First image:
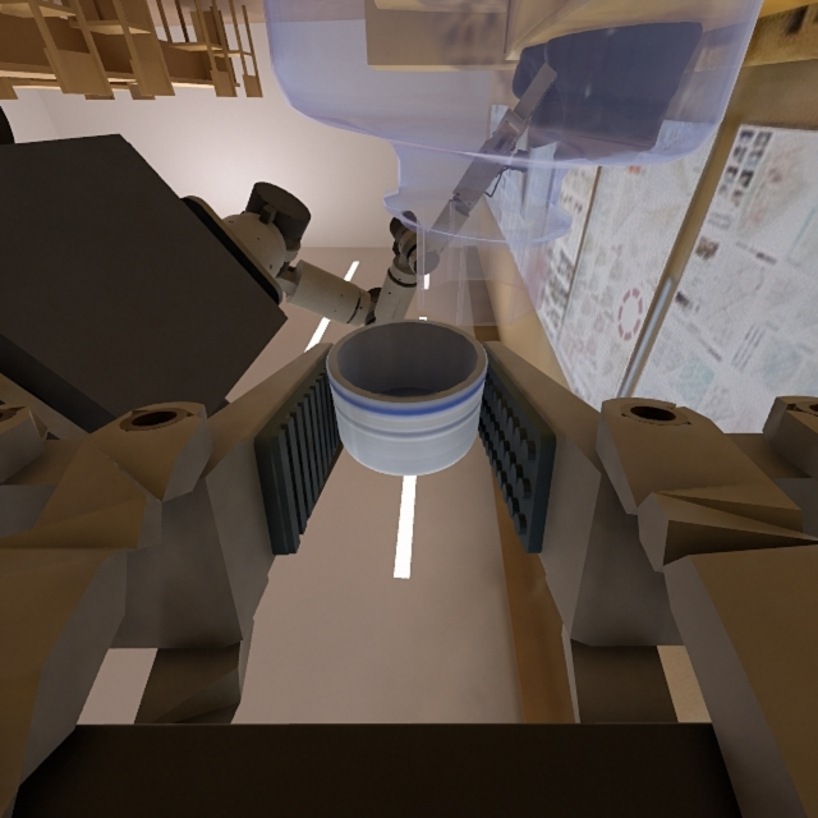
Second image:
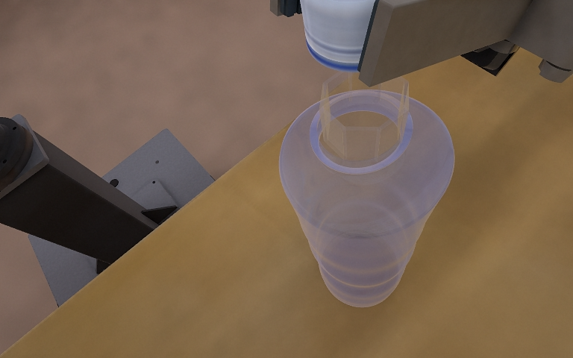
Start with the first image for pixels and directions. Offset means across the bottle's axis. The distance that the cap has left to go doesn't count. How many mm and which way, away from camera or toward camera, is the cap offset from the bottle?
13.2 mm toward the camera.
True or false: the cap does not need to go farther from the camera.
False
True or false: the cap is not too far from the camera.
True
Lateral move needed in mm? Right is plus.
14.7 mm
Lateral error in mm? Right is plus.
-14.7 mm
